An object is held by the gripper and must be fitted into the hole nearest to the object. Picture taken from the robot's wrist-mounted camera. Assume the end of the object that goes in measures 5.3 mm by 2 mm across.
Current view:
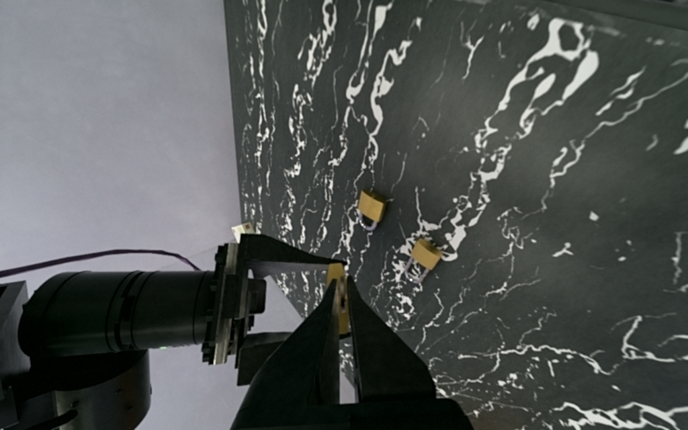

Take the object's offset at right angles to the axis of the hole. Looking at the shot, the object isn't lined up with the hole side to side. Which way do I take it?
Left
